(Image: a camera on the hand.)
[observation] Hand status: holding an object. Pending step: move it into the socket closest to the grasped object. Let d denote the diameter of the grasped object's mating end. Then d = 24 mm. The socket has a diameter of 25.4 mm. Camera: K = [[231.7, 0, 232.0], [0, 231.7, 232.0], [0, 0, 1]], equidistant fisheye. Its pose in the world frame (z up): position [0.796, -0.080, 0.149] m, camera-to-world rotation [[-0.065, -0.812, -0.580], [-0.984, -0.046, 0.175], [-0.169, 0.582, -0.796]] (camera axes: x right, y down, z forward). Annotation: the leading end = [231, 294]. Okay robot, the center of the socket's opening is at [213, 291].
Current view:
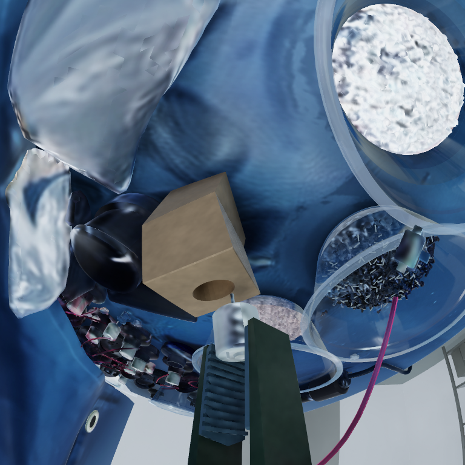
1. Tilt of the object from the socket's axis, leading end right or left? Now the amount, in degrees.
Right, 6.3°

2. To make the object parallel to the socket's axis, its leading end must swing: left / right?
Left

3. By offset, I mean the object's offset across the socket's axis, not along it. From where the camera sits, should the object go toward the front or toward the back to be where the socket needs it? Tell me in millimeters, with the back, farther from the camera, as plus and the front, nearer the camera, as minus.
+4 mm

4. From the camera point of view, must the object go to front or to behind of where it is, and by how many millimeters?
To behind, 4 mm

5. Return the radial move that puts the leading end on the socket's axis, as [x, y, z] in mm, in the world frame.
[-4.6, 8.8, 2.6]

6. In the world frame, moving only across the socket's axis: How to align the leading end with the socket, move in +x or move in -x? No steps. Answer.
-x

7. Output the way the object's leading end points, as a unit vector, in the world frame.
[0.08, 0.29, -0.95]

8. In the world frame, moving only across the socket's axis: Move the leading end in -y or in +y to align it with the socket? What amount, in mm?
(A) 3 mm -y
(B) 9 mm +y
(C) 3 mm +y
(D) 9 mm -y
B

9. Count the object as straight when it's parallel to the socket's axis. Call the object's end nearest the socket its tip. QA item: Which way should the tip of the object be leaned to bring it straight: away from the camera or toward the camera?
The tip should be leaned 9.9° toward the camera.
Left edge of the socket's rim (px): [192, 296]
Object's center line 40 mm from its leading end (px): [242, 362]
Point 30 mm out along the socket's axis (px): [226, 339]
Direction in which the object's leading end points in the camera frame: [-0.13, -0.63, 0.77]
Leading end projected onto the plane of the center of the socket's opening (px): [228, 284]
